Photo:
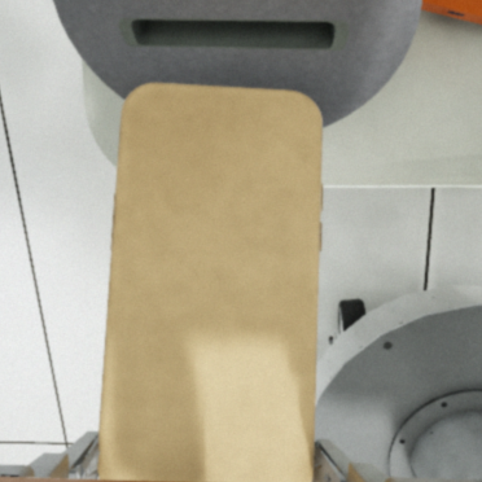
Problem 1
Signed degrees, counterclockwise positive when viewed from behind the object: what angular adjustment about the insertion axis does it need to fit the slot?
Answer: +8
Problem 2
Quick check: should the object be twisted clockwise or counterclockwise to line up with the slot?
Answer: counterclockwise
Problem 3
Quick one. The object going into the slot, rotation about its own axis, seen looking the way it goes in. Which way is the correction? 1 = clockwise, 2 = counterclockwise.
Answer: 2
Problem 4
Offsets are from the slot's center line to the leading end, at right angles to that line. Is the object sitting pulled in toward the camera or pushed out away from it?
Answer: Pushed out away from the camera, 4.3 mm.
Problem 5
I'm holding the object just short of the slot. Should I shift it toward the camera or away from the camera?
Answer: I should shift it toward the camera.
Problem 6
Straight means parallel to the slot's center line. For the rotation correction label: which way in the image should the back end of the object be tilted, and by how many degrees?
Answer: Left, 5°
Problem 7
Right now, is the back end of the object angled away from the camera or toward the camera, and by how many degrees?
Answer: Away from the camera, 2 degrees
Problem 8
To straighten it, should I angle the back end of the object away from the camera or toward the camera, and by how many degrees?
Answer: Toward the camera, 2 degrees
